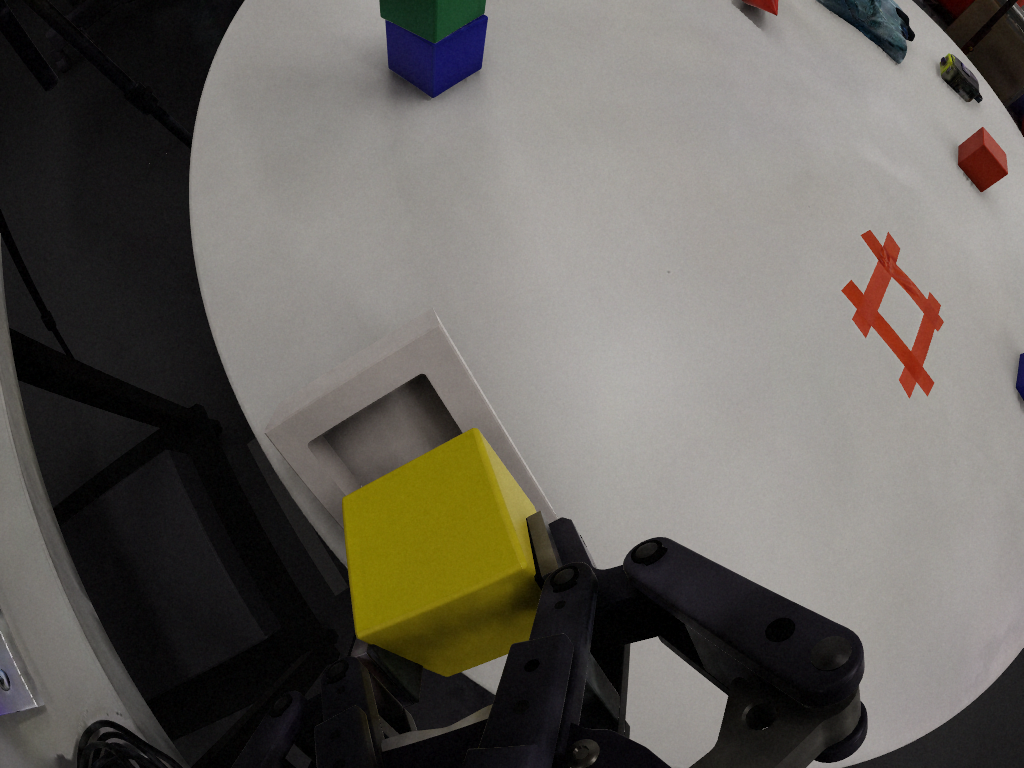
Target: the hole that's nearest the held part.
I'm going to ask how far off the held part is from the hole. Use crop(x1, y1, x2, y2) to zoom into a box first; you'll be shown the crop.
crop(320, 290, 740, 710)
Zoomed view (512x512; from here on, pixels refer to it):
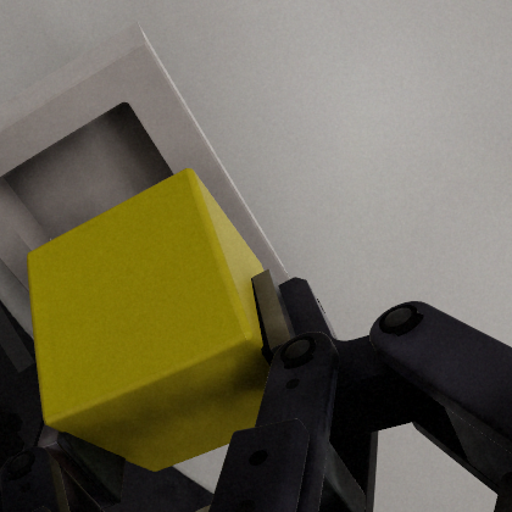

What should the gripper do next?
Tilt the held part's rear end 4 degrees left and 18 degrees towards the camera, pivoting on its leading end. Shift the held part 12.6 mm left and 5.8 mm towards the camera. Then push it straight in.

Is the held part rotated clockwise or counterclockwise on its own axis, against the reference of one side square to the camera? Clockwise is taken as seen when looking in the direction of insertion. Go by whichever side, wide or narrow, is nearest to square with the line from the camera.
counterclockwise

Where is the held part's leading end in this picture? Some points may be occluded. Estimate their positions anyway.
[150, 259]

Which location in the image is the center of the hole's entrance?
[99, 211]

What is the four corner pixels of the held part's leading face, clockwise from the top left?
[22, 252], [189, 163], [261, 262], [121, 332]

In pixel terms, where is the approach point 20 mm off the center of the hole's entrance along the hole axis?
[101, 245]

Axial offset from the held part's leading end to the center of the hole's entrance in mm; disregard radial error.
21.4 mm

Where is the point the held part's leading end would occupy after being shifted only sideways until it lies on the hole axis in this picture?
[102, 248]

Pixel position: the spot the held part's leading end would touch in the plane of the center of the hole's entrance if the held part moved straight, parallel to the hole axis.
[142, 222]
